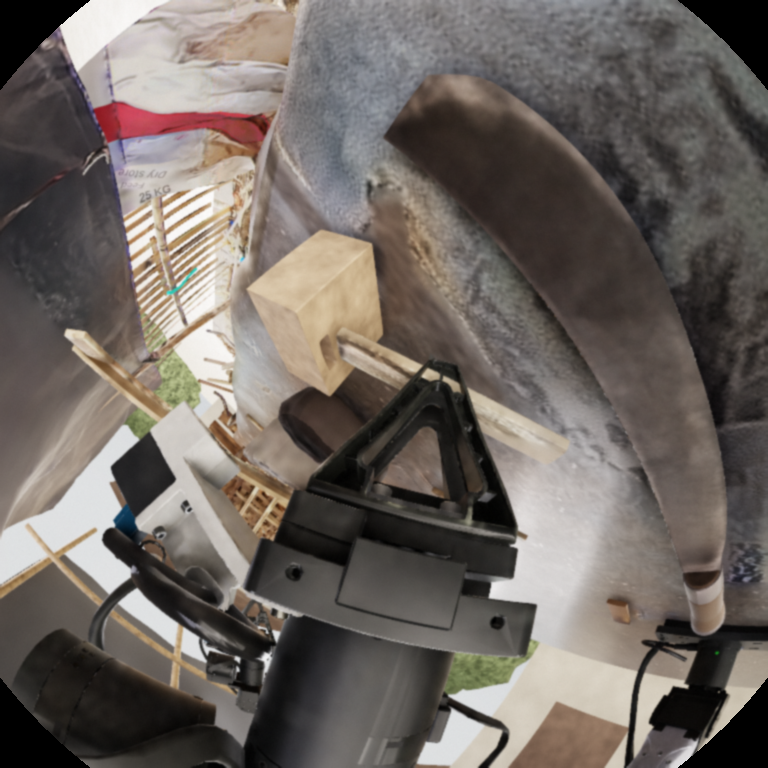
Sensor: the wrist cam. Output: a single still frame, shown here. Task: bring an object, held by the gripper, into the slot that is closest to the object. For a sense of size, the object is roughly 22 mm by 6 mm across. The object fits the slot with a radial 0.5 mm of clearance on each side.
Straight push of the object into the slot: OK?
Not yet. Tilt the object's rear end 6.4 degrees toward the viewer, pivoting on its leading end. Move the object 6.8 mm toward the bottom of the picture. Then guide it straight in.

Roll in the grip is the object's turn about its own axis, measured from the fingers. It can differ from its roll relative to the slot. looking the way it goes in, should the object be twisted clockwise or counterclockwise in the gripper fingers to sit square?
clockwise

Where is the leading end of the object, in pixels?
(341, 344)

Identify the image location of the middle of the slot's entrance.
(328, 353)

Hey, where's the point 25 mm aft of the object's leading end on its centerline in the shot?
(386, 366)

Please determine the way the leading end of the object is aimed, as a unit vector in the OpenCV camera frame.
[-0.86, -0.44, 0.25]

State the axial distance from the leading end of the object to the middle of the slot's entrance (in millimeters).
4.3

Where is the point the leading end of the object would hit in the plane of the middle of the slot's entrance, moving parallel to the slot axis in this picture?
(334, 340)
